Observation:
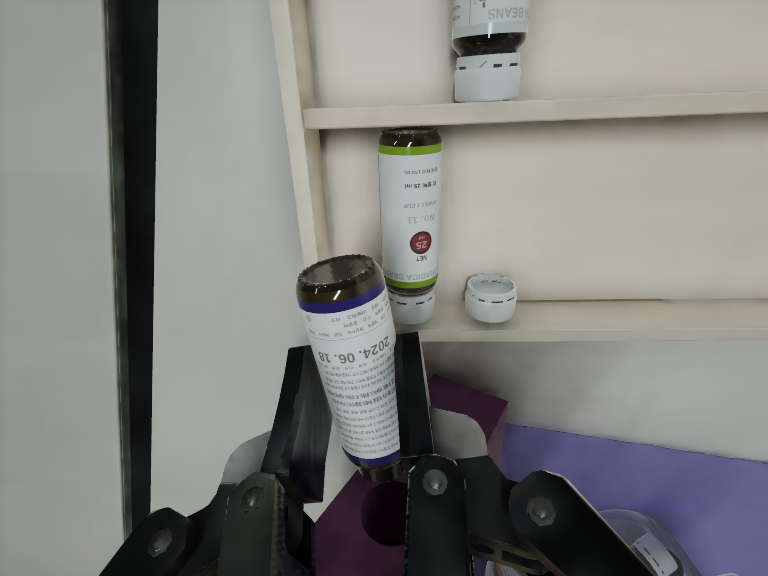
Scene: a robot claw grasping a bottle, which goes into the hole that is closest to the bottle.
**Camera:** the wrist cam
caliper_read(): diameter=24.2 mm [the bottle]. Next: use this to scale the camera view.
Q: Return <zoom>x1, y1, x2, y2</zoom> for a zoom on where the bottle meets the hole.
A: <zoom>170, 166, 580, 576</zoom>
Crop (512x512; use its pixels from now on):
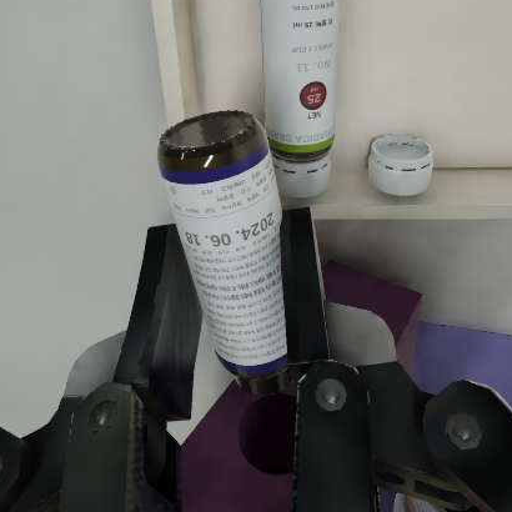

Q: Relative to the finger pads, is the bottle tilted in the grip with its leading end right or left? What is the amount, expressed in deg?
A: 0°

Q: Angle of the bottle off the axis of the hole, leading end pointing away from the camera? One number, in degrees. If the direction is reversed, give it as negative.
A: -4

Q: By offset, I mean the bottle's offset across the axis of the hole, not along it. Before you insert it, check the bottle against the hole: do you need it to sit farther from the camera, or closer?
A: Farther

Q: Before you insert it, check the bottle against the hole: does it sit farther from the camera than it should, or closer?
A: Closer

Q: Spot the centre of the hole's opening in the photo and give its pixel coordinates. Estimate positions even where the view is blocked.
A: (279, 431)

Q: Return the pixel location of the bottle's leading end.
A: (267, 365)

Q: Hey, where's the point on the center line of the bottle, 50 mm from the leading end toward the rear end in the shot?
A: (227, 208)

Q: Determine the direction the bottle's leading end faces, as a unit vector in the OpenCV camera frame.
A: [0.18, 0.89, 0.41]

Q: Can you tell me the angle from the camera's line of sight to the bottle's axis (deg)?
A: 43°

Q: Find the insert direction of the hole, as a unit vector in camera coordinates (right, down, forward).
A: [0.04, 0.88, 0.47]

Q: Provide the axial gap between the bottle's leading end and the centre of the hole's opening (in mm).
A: 30 mm

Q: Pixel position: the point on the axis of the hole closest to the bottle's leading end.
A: (275, 361)

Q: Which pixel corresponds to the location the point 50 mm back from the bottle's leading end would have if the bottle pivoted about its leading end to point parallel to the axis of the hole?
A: (258, 212)

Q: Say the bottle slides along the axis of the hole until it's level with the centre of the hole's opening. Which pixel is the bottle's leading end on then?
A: (271, 434)

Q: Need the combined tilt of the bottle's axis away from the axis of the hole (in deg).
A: 9°
